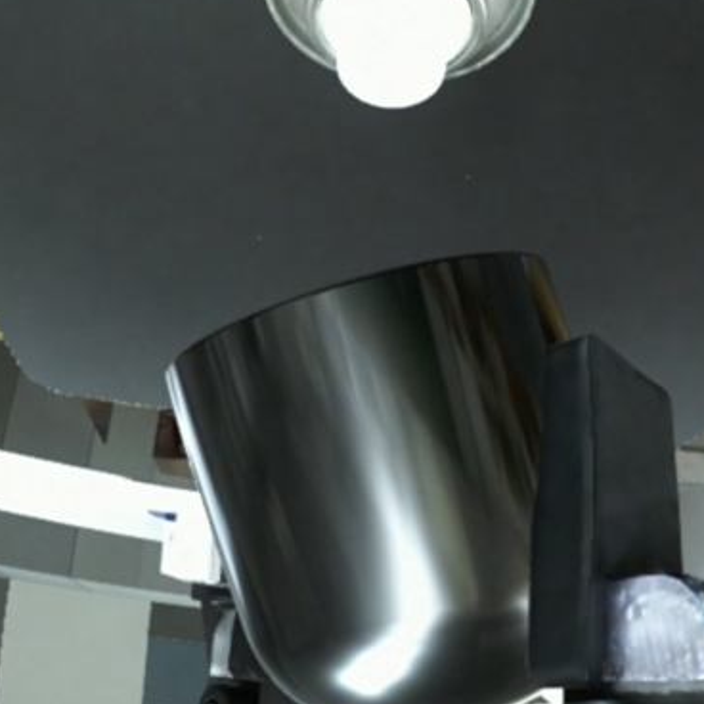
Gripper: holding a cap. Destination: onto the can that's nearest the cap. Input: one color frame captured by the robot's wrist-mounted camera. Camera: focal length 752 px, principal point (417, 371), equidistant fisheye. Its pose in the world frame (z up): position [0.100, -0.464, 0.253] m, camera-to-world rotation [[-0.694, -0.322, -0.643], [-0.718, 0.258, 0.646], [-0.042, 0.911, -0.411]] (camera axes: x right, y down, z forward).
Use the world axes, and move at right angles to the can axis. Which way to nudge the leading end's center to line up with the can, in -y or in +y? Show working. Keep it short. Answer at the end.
Move right ≈ 1.2 mm, along [-0.77, -0.64, 0.00]
Move away from the camera ≈ -3.4 mm, along [-0.64, 0.77, 0.00]
y: 1.2 × -0.64 + -3.4 × 0.77 = -3.4 mm
=> -y
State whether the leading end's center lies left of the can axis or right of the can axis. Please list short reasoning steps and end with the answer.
Leading end at (358, 325), can at (390, 73)
Gap along the axis ≈ 45.2 mm
Pushed straight on, it lands at (381, 87)
Its miss has a component of 7.4 px left
Scale that way ≈ 6.06 px/mm
Offset = 7.4 / 6.06 = 1.2 mm
=> Left
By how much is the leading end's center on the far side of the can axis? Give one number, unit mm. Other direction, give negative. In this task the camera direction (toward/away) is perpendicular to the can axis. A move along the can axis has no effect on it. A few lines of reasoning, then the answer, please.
Leading end at (358, 325), can at (390, 73)
Gap along the axis ≈ 45.2 mm
Pushed straight on, it lands at (381, 87)
Its miss has a component of 14.6 px away from the camera
Scale that way ≈ 4.27 px/mm
Offset = 14.6 / 4.27 = 3.4 mm
=> +3.4
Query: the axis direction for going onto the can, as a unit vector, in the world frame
[0.00, 0.00, -1.00]
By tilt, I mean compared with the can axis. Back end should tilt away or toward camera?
toward
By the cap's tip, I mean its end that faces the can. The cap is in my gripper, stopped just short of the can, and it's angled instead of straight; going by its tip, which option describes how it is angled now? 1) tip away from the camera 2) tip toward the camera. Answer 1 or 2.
2
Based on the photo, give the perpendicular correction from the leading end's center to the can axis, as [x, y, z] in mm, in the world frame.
[1.3, -3.4, 0.0]
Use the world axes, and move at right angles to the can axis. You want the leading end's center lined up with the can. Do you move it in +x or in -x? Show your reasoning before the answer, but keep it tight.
Move right ≈ 1.2 mm, along [-0.77, -0.64, 0.00]
Move away from the camera ≈ -3.4 mm, along [-0.64, 0.77, 0.00]
x: 1.2 × -0.77 + -3.4 × -0.64 = 1.3 mm
=> +x
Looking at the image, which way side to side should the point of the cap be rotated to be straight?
Right
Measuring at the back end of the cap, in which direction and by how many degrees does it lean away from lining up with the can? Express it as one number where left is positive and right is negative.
-21°
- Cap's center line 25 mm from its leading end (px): (412, 505)
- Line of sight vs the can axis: 43 degrees
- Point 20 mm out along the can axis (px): (381, 165)
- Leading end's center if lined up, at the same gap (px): (368, 314)
